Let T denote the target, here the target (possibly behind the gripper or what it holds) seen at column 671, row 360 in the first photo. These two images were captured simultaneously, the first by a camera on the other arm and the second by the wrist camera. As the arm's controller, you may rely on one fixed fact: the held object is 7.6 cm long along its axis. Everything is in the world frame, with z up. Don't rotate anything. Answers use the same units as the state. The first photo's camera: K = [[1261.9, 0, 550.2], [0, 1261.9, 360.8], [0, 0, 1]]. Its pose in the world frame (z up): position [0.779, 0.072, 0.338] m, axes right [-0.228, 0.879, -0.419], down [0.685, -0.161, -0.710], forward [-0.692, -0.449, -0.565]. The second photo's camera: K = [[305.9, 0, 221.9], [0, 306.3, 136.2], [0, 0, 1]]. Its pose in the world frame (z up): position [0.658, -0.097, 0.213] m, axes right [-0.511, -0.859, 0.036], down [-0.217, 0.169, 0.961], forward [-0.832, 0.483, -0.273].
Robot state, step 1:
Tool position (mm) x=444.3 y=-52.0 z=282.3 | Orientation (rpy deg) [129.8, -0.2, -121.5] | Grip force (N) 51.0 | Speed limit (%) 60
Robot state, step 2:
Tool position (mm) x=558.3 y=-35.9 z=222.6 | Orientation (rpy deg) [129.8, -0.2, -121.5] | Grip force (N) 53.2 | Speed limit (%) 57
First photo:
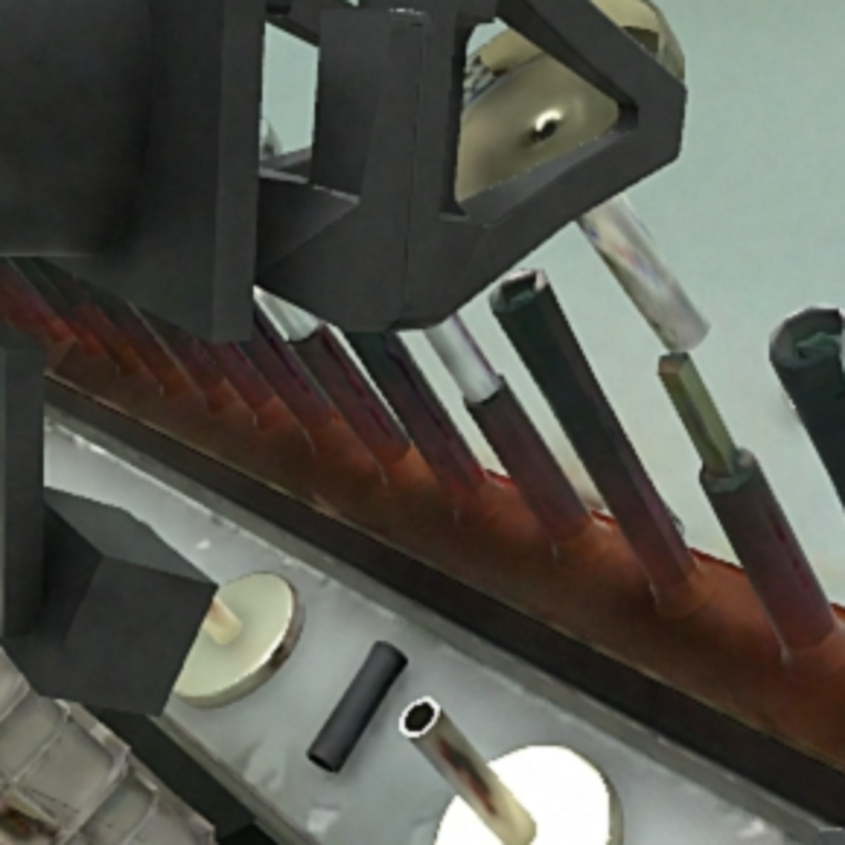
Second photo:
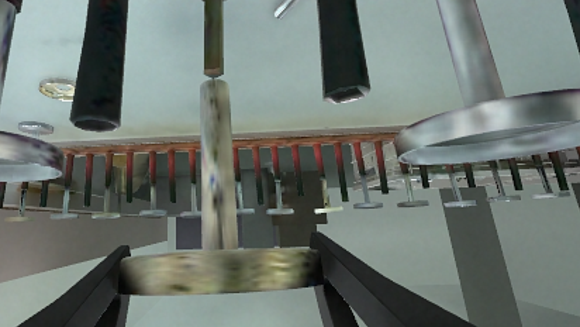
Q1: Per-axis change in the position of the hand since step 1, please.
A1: x=114.0 y=16.1 z=-59.7

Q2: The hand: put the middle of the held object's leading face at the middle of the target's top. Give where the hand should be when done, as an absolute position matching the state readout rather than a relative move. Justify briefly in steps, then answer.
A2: Now at x=558.3 y=-35.9 z=222.6
Move by x=6.4 y=-3.7 z=-2.3
x: 558.3 + 6.4 = 564.7
y: -35.9 - 3.7 = -39.6
z: 222.6 - 2.3 = 220.3
=> x=564.7 y=-39.6 z=220.3
